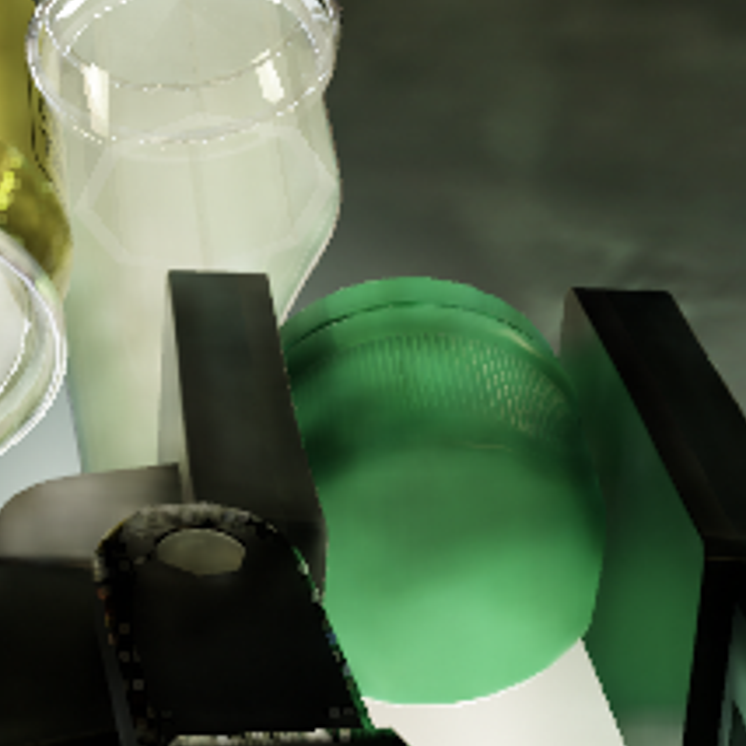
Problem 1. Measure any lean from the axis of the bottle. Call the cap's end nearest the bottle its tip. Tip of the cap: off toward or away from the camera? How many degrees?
Away, 20.3°

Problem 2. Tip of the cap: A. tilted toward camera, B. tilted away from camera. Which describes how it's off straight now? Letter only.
B

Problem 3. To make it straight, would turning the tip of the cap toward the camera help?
Yes

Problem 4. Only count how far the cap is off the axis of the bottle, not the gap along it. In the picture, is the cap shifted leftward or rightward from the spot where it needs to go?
It's shifted rightward.

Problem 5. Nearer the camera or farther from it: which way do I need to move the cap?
Nearer the camera.
